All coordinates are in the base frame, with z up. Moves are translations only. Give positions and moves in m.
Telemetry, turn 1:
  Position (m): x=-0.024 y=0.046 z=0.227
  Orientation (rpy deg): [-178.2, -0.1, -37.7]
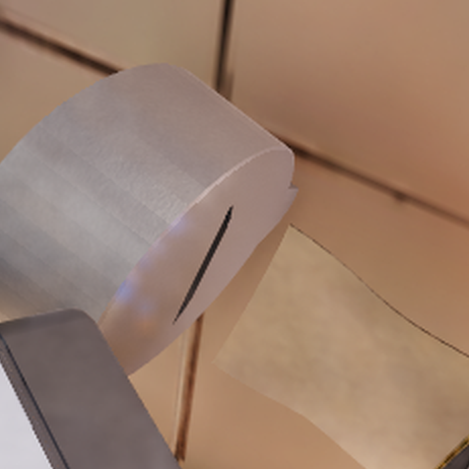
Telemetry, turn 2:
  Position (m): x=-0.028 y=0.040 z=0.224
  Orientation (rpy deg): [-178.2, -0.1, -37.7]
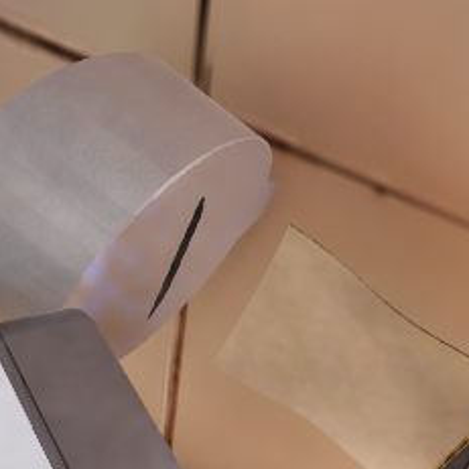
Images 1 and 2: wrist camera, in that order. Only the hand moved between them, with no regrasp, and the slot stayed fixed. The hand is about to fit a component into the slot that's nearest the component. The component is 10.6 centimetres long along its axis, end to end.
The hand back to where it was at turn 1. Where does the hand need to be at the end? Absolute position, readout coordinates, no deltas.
x=-0.024 y=0.046 z=0.227

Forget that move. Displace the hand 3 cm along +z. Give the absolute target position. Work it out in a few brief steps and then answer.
Now at x=-0.028 y=0.040 z=0.224
Move by x=0.000 y=0.000 z=0.030
x: -0.028 + 0.000 = -0.028
y: 0.040 + 0.000 = 0.040
z: 0.224 + 0.030 = 0.254
Final answer: x=-0.028 y=0.040 z=0.254
